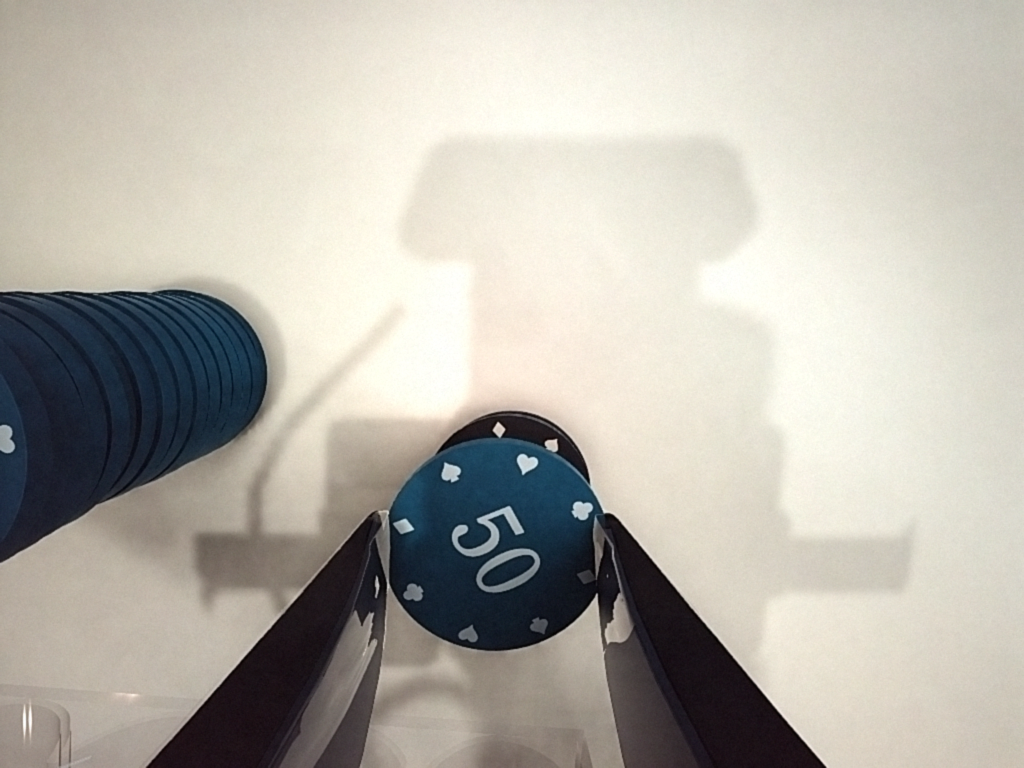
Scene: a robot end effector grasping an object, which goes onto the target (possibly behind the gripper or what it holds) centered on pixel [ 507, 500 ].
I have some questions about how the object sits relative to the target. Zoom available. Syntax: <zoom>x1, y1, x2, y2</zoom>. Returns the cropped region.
<zoom>320, 328, 760, 768</zoom>
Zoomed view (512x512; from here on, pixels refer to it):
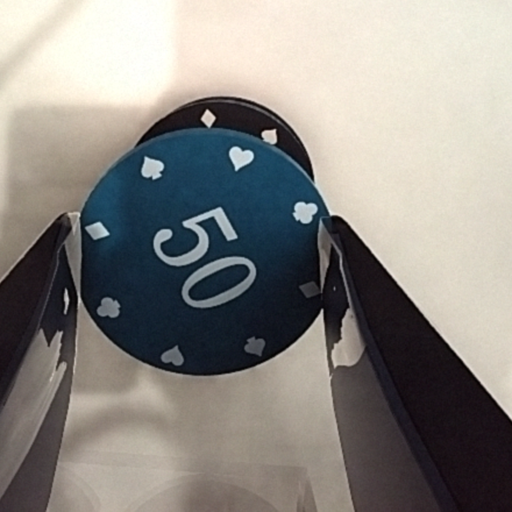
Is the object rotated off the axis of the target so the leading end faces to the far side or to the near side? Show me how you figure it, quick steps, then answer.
If it were straight, the object would be seen about 25° from end-on
It's seen about 31° from end-on
Its rear end leans 31 - 25 = 6° to the far side, so its leading end points to the near side
Answer: near side
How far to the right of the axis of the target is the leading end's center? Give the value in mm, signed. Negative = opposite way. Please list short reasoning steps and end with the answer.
Leading end at (205, 249), target at (217, 200)
Gap along the axis ≈ 20.5 mm
Pushed straight on, it lands at (209, 201)
Its miss has a component of 8.4 px left
Scale that way ≈ 5.14 px/mm
Offset = 8.4 / 5.14 = 1.6 mm
Answer: -1.6
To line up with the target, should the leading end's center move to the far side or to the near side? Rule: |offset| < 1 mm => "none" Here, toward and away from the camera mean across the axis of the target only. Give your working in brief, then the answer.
Leading end at (205, 249), target at (217, 200)
Gap along the axis ≈ 20.5 mm
Pushed straight on, it lands at (209, 201)
Its miss has a component of 1.2 px to the far side
Scale that way ≈ 5.03 px/mm
Offset = 1.2 / 5.03 = 0.2 mm
Answer: none
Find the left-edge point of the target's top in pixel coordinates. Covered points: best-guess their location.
(117, 196)
